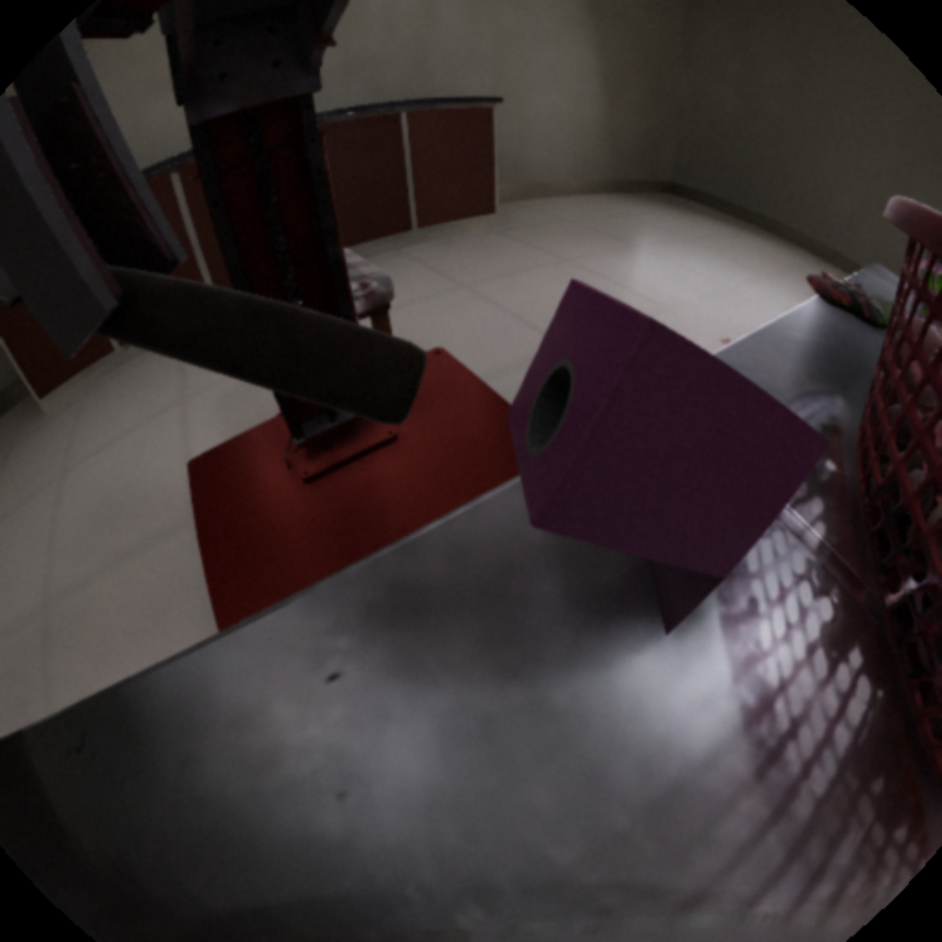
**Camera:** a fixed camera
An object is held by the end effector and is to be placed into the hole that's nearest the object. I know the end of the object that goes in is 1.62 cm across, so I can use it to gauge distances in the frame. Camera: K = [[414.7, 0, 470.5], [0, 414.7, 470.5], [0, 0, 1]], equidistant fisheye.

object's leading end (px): [416, 389]
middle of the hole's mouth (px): [548, 406]
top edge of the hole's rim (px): [563, 366]
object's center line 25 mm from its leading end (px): [290, 349]
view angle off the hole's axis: 70°
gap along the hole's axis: 25 mm
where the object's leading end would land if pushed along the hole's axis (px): [538, 431]
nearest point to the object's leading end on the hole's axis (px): [425, 362]
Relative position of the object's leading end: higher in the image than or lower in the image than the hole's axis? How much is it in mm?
lower, 5 mm
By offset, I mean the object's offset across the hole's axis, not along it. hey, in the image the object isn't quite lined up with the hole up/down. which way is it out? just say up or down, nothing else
down
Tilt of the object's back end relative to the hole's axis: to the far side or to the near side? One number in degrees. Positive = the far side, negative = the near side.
-1
